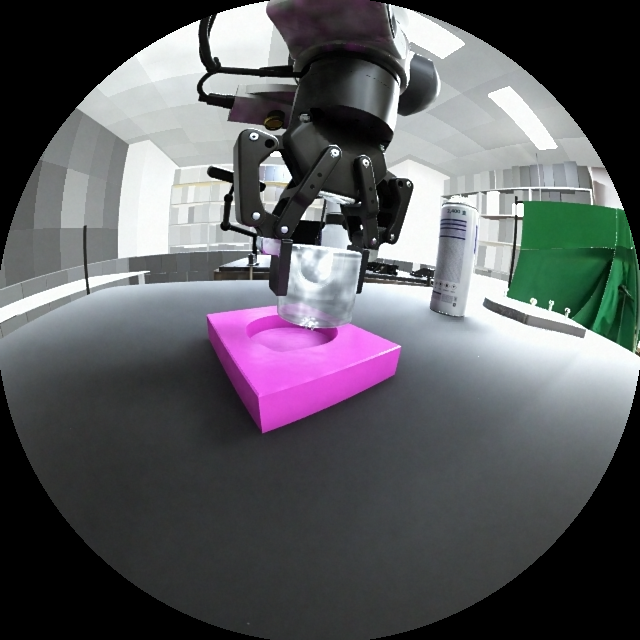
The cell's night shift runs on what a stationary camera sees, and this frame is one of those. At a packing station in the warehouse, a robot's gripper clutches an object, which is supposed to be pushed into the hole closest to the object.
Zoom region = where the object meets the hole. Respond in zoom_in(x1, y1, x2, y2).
zoom_in(210, 190, 400, 380)
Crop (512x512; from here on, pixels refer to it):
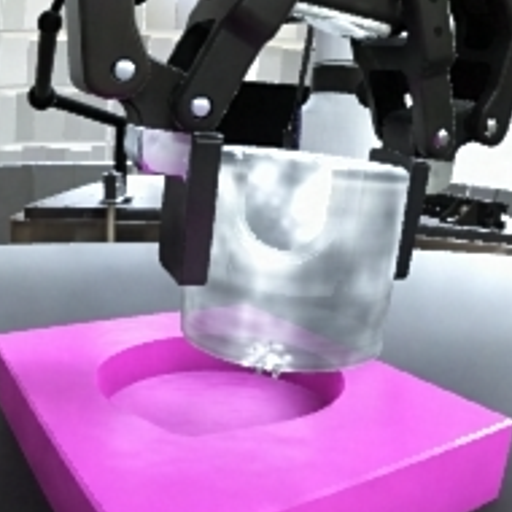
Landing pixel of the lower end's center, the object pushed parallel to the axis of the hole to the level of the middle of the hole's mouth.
(279, 343)
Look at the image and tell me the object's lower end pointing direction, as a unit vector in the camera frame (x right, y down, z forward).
[-0.12, 0.93, 0.35]
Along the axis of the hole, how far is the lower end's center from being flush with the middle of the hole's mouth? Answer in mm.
2.9 mm
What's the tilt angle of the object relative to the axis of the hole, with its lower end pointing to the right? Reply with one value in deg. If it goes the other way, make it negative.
-3
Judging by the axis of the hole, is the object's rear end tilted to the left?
No
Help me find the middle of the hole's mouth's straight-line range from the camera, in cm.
14.6 cm
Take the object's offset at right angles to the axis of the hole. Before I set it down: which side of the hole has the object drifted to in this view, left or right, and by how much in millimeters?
Right, 15.8 millimeters
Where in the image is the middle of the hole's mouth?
(217, 375)
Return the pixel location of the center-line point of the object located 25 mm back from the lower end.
(289, 247)
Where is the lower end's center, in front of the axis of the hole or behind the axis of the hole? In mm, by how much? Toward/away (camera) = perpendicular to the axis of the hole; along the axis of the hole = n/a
28.0 mm behind
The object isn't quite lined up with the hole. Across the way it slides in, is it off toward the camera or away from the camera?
away
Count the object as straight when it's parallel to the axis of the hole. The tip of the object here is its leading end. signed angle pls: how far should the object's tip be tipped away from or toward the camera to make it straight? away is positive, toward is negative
-3°
